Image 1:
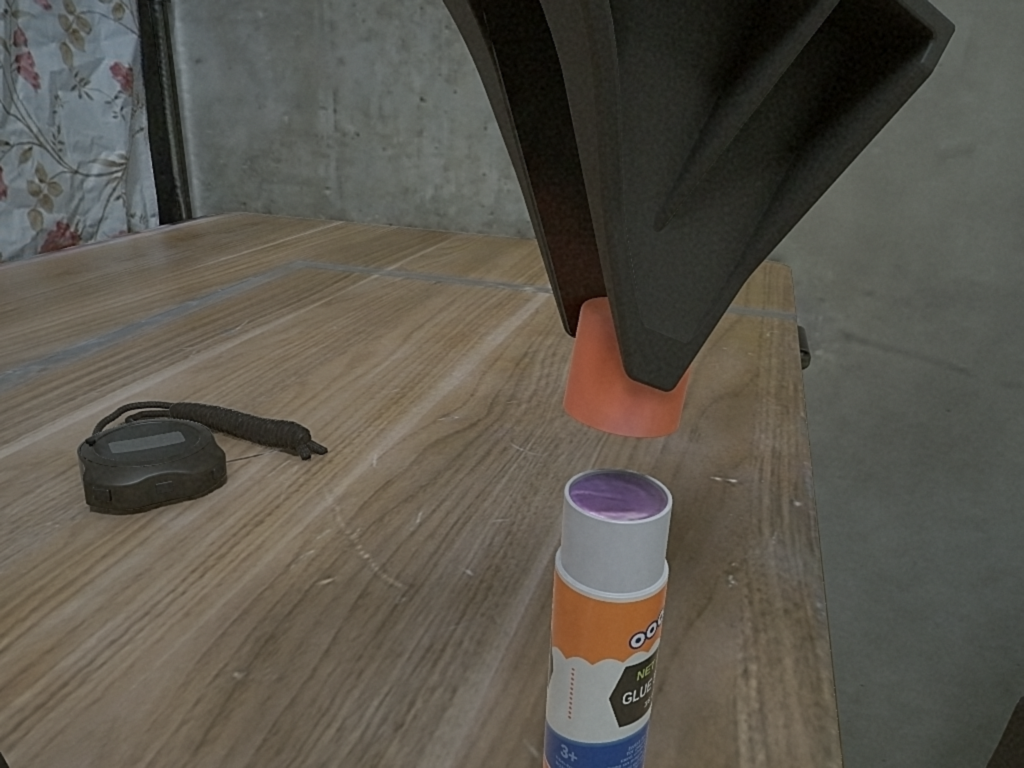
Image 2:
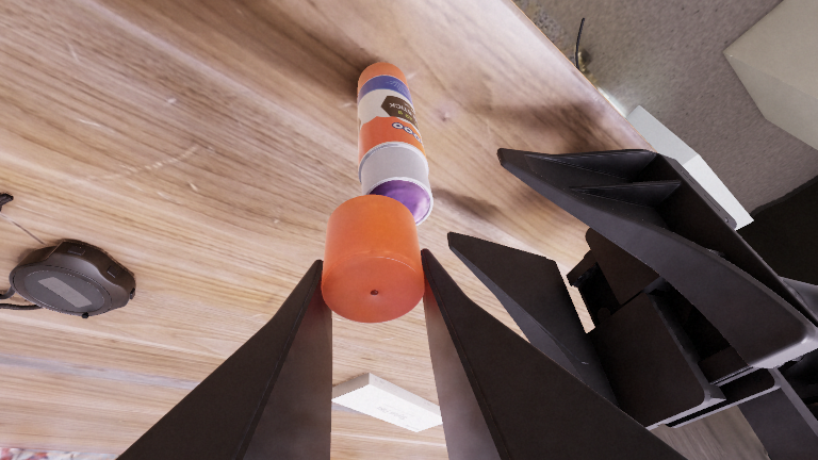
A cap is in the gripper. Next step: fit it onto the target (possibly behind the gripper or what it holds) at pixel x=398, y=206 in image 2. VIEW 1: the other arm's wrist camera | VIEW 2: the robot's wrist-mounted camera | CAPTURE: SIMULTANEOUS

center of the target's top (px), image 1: (618, 493)
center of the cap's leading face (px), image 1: (620, 413)
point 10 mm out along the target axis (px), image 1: (621, 454)
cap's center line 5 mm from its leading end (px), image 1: (624, 393)
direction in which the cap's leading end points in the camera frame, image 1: [-0.13, 0.93, 0.34]
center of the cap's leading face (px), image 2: (372, 231)
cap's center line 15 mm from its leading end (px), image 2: (373, 266)
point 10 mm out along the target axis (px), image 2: (400, 226)
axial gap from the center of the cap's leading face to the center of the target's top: 15.5 mm
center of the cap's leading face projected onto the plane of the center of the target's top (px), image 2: (370, 199)
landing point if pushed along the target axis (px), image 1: (615, 472)

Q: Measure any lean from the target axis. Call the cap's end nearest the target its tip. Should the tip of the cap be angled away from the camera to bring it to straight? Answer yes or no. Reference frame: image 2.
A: no

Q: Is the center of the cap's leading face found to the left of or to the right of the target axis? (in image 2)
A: left

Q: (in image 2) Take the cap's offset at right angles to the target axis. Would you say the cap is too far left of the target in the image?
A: Yes

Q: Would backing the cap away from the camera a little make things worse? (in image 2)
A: No

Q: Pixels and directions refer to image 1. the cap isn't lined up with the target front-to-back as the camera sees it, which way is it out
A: back, away from the camera
